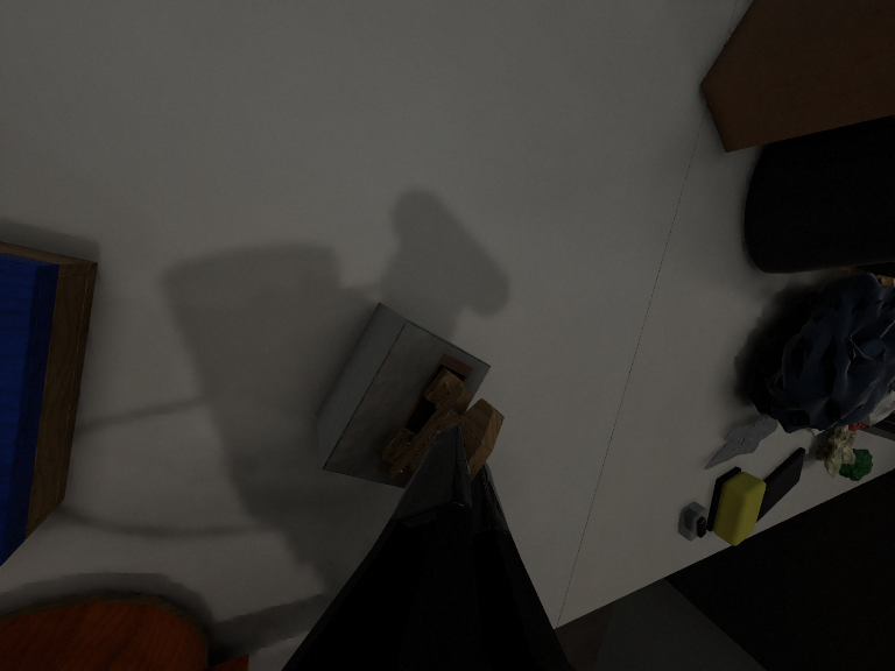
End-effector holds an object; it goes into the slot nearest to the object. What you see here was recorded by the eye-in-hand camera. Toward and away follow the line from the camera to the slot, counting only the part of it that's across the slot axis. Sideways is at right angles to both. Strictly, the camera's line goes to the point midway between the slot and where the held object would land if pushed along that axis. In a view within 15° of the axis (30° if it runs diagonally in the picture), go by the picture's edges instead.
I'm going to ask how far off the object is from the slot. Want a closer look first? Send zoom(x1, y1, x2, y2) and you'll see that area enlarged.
zoom(260, 290, 520, 550)
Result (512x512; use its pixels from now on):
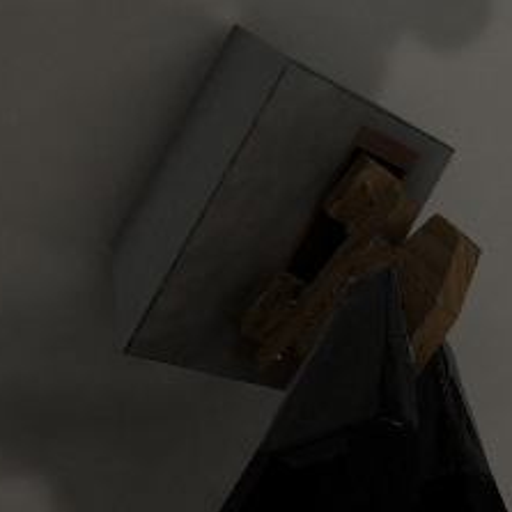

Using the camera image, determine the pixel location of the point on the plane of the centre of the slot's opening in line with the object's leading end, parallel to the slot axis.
(309, 238)

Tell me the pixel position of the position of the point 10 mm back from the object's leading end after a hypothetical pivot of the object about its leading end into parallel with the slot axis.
(330, 267)

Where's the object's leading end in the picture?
(314, 245)

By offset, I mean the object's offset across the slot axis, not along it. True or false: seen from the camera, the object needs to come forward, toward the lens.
False

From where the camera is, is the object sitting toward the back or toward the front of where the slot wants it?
front

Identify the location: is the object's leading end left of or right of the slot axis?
Left

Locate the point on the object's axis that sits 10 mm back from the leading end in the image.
(329, 269)

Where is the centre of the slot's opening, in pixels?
(328, 252)

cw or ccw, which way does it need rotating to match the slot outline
ccw

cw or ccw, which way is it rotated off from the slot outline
cw

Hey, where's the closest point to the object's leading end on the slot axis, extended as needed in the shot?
(333, 259)

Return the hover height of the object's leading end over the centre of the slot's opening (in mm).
3.4
